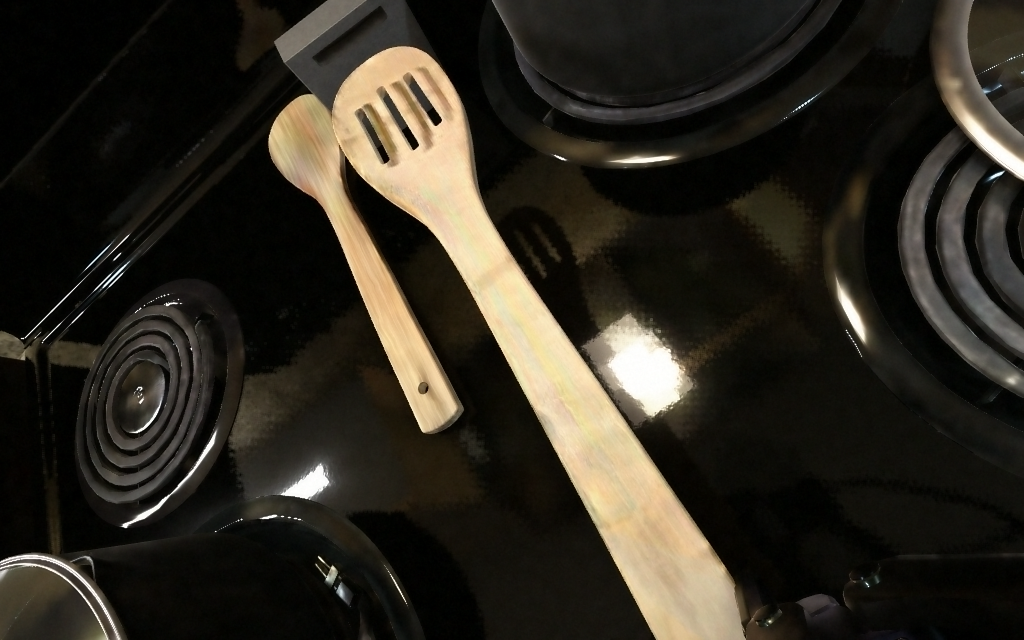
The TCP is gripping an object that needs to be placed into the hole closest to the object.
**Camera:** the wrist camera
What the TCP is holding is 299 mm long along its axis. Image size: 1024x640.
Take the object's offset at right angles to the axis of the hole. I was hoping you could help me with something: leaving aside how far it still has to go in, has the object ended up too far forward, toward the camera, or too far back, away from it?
forward
